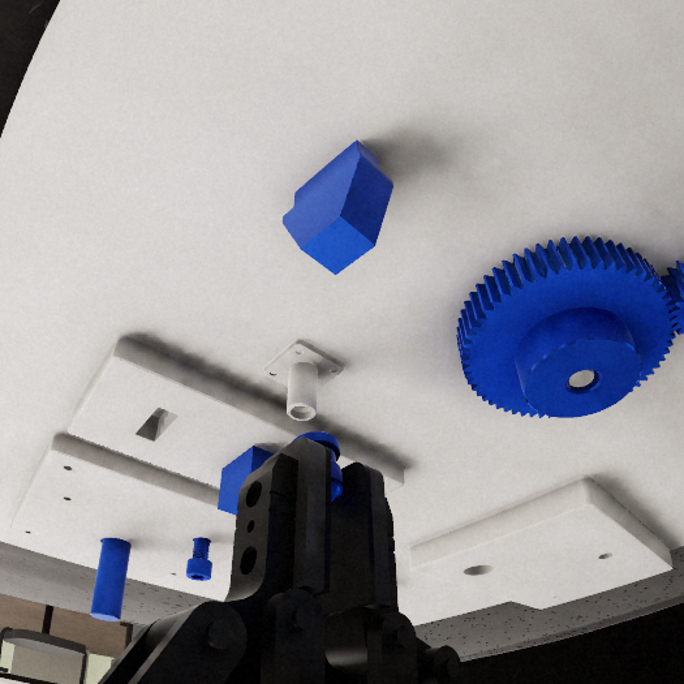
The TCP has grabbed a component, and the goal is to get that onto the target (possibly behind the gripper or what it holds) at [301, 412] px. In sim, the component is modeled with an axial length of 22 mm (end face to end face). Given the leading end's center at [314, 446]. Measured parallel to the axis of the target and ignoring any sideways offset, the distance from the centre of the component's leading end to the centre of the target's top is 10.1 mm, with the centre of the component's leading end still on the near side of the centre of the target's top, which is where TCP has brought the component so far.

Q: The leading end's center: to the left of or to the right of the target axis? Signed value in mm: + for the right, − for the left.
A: 3.6

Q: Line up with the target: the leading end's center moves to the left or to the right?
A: Left

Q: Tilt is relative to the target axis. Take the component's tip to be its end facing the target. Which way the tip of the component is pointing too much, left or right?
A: It points too much to the left.

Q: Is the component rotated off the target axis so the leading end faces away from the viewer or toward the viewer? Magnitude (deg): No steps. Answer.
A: Away, 7°

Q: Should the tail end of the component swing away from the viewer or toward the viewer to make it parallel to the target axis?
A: Away

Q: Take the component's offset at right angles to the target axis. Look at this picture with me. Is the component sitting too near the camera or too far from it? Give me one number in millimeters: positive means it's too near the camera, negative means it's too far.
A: -1.6 mm

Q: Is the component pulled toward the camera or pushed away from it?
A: pushed

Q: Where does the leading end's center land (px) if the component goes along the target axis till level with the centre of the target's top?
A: [314, 416]
